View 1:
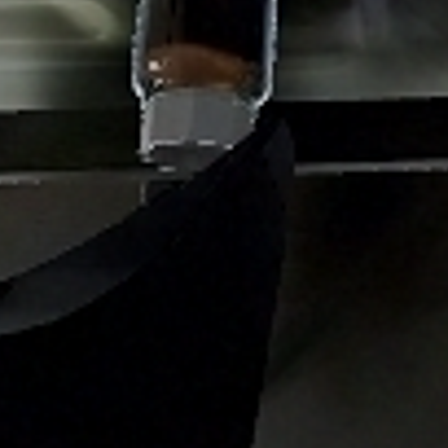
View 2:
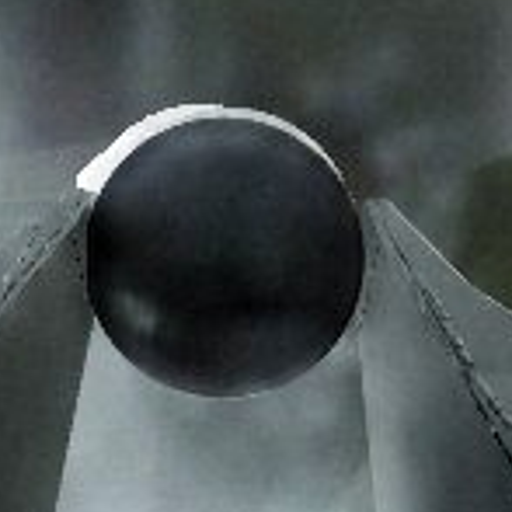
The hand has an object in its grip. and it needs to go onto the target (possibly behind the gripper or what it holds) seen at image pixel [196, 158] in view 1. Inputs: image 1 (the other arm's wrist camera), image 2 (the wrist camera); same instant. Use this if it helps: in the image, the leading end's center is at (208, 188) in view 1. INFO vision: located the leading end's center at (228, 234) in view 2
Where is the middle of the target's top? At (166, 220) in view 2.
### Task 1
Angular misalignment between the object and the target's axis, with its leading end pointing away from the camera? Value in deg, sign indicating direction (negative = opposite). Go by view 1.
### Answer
-11
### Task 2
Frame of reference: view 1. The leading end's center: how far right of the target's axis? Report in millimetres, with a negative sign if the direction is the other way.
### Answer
4
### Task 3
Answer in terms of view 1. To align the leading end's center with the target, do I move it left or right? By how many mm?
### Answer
left, 4 mm
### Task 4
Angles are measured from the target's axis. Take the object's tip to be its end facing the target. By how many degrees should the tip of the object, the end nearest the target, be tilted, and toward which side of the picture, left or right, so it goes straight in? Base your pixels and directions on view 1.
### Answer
3° to the left
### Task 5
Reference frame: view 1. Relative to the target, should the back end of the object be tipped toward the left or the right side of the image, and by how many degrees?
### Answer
Toward the right side, 3 degrees
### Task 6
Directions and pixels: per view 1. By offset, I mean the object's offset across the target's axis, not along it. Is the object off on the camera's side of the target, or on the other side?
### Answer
the other side
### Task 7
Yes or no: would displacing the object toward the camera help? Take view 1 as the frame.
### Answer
Yes
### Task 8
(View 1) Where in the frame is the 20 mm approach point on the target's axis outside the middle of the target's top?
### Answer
(190, 226)
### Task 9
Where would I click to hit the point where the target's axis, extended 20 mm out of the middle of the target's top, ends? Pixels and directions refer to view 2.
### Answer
(134, 220)
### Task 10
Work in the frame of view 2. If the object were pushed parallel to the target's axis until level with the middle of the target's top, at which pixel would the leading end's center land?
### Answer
(234, 234)
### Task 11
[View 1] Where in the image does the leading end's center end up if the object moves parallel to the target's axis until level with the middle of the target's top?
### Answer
(209, 169)
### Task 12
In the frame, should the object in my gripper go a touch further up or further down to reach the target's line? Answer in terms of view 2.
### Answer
up
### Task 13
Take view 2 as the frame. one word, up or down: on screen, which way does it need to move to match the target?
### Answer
up
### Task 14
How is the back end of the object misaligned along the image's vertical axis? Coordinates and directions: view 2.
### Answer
Tilted down
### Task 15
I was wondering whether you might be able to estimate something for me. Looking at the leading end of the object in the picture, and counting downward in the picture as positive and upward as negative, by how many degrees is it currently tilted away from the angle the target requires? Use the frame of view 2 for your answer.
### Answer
-9°
